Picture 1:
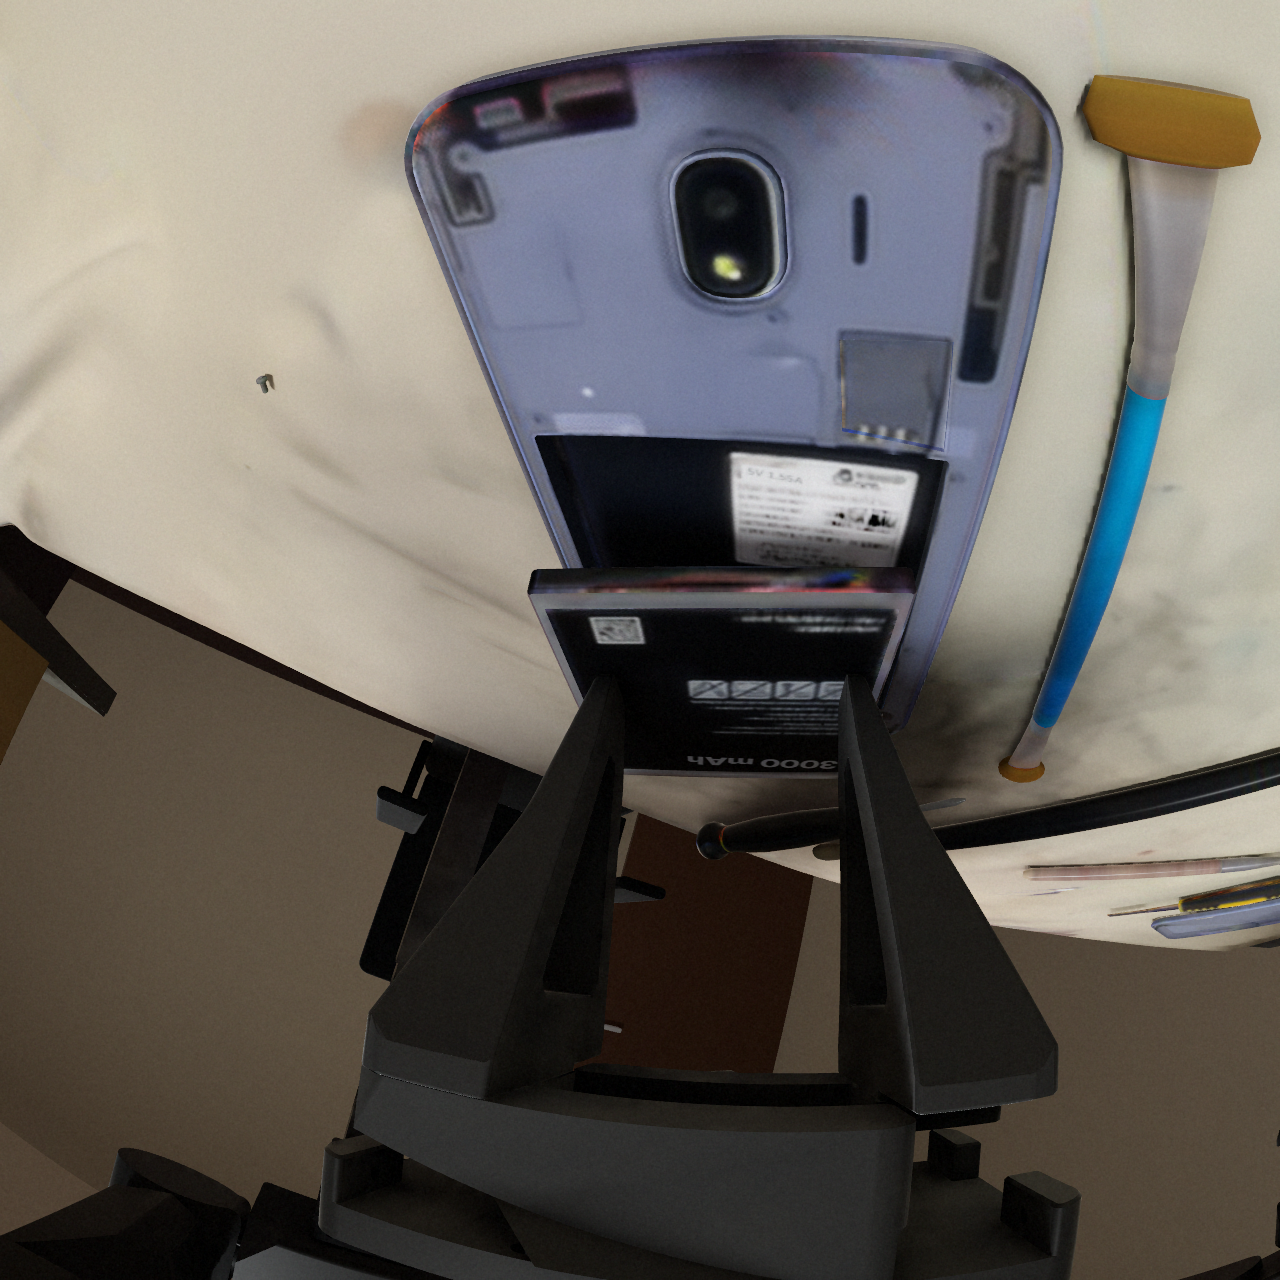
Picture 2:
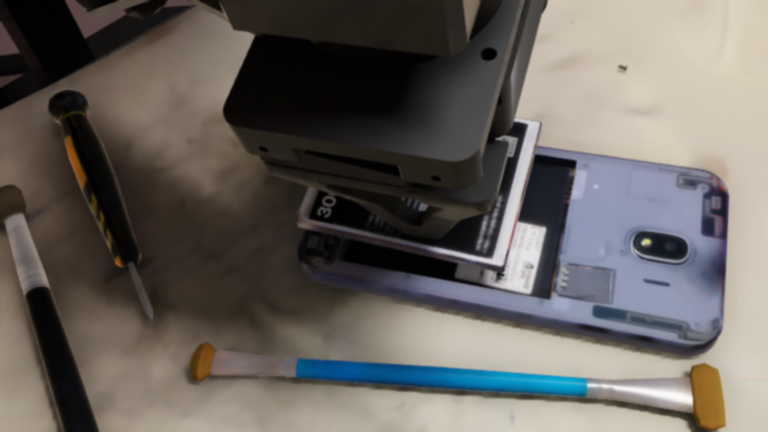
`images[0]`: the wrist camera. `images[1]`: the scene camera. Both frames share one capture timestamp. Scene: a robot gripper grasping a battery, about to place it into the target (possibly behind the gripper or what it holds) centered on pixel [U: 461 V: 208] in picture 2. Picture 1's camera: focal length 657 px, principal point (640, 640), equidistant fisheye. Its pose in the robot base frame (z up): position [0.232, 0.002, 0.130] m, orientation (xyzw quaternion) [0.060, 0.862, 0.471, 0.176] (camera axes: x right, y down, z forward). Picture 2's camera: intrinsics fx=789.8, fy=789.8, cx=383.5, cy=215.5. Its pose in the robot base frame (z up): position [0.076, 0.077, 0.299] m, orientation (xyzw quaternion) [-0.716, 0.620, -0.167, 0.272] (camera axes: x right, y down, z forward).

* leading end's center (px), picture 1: (725, 687)
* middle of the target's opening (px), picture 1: (744, 596)
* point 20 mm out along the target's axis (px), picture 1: (726, 685)
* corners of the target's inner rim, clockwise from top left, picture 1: (531, 433), (953, 460), (883, 710), (623, 675)
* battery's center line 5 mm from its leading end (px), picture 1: (725, 708)
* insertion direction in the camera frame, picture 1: [0.25, -0.83, 0.49]
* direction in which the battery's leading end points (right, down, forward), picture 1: [0.09, -0.84, 0.54]
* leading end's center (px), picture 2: (420, 177)
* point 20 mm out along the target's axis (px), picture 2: (460, 175)
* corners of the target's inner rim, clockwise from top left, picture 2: (385, 131), (578, 159), (551, 301), (337, 260)
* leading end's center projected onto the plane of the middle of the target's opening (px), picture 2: (422, 196)
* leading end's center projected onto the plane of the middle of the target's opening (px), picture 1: (735, 639)
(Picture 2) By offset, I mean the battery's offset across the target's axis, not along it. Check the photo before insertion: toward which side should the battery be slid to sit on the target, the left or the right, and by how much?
The right, 14.6 mm
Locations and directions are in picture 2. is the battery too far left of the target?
yes
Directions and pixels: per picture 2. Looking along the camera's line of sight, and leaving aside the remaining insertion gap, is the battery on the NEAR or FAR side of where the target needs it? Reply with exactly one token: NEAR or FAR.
FAR
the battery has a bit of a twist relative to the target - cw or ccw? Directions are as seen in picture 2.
cw
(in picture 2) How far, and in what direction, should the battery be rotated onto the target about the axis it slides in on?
2 degrees counterclockwise
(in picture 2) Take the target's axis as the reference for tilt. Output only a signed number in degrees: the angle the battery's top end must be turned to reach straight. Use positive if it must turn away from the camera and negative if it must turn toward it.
9
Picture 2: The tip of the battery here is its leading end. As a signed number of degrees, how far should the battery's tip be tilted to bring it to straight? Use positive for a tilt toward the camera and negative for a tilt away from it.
+9°
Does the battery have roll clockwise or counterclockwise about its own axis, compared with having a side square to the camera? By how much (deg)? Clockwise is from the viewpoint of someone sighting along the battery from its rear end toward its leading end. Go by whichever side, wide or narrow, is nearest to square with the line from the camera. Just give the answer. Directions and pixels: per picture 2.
25° clockwise
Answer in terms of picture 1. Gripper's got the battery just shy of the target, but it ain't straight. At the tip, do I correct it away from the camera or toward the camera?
Toward
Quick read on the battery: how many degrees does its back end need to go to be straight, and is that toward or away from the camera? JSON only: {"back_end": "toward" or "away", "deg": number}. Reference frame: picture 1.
{"back_end": "away", "deg": 2}
